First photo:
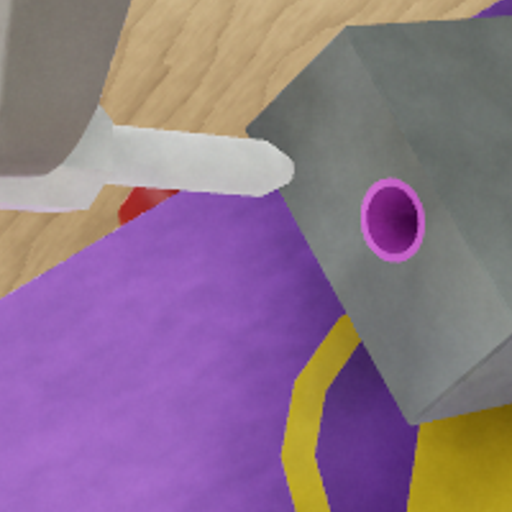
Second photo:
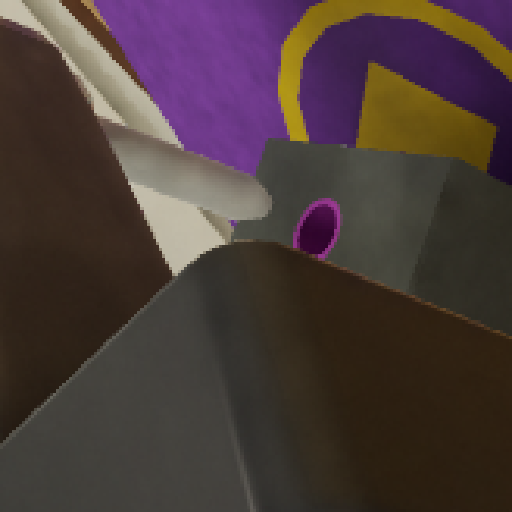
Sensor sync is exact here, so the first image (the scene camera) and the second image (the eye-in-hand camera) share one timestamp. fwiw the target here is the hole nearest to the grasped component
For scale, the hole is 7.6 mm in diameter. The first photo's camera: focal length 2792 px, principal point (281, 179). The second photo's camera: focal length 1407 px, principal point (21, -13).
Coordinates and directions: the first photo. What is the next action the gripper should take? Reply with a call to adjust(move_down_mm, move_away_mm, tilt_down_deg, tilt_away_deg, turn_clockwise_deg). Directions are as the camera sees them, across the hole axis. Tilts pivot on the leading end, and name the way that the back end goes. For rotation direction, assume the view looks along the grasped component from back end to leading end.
adjust(6.9, -2.4, 8, 2, 0)
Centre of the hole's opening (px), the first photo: (392, 220)
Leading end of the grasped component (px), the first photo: (284, 170)
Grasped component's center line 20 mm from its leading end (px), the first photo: (155, 158)
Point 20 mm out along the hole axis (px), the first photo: (269, 237)
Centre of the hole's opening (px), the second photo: (316, 231)
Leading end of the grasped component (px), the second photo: (264, 205)
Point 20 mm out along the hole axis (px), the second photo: (199, 172)
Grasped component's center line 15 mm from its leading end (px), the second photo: (173, 171)
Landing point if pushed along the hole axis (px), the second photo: (346, 246)
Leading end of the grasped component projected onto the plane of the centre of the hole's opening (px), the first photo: (368, 160)

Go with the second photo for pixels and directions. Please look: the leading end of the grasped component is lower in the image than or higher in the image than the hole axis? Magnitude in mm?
0.0 mm
